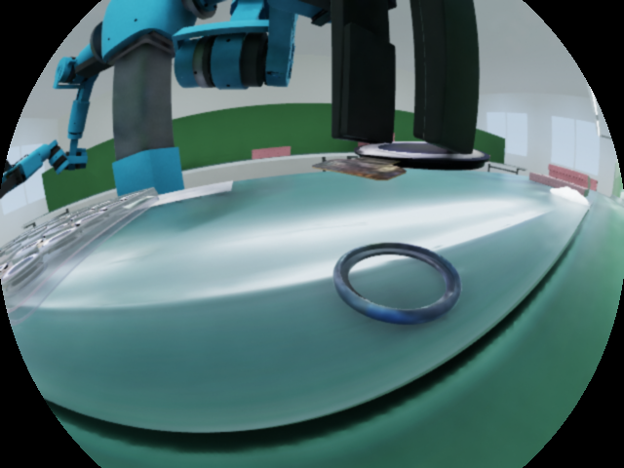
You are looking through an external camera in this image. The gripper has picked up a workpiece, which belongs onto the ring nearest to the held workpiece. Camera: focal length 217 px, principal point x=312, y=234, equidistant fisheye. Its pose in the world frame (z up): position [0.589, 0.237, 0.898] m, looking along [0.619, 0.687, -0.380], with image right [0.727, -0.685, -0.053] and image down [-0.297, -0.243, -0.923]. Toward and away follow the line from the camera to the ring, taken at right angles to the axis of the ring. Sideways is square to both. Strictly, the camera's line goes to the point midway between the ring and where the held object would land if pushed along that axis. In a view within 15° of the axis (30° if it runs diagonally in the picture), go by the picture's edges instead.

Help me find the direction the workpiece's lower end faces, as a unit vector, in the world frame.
[0.13, 0.01, -0.99]
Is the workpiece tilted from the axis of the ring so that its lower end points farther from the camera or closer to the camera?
farther
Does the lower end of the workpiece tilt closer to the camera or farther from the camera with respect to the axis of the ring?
farther
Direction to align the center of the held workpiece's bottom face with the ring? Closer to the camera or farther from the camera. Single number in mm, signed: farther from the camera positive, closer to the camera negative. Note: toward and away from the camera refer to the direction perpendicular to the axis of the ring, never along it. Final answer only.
4
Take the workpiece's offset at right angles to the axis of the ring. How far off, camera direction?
4 mm too close to the camera.
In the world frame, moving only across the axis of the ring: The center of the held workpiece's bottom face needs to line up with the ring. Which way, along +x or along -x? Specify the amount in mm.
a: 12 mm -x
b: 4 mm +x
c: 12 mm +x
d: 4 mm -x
b
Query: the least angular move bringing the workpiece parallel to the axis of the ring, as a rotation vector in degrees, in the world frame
[-1, 8, 0]
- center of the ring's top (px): x=399, y=268
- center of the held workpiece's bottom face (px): x=410, y=158
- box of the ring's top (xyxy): [333, 241, 461, 314]
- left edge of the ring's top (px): x=336, y=258
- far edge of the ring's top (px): x=403, y=241
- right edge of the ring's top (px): x=462, y=277
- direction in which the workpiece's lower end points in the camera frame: [0.14, 0.87, 0.47]
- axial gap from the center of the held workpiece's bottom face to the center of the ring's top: 39 mm
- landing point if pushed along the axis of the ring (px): x=399, y=274
